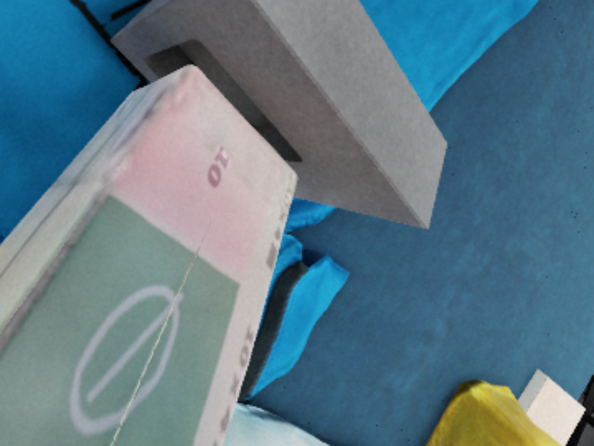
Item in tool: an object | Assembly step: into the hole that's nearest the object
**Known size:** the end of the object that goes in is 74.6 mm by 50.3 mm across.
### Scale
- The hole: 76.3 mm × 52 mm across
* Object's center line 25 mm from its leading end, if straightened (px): [184, 175]
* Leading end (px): [214, 130]
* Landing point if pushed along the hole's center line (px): [223, 116]
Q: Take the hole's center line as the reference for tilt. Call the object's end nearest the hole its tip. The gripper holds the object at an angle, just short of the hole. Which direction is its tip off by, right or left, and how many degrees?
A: Left, 5 degrees
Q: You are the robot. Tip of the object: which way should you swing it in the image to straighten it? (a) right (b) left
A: a
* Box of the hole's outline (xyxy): [140, 36, 306, 163]
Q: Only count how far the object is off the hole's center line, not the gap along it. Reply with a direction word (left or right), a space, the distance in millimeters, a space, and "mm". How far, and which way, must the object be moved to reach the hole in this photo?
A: left 4.0 mm
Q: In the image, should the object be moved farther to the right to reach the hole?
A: No
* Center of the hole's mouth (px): [218, 108]
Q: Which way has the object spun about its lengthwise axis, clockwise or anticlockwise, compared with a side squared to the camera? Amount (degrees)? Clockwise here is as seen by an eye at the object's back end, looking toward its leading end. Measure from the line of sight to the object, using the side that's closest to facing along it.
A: 30 degrees clockwise
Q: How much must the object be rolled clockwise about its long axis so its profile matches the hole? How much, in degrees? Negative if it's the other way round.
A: 2
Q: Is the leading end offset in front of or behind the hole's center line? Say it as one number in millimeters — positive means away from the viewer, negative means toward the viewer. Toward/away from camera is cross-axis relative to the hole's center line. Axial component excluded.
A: 5.2
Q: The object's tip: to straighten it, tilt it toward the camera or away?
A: Toward, by 12°.
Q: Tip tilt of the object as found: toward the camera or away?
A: As found, the tip is tilted 12° away from the camera.
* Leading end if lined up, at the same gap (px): [209, 121]
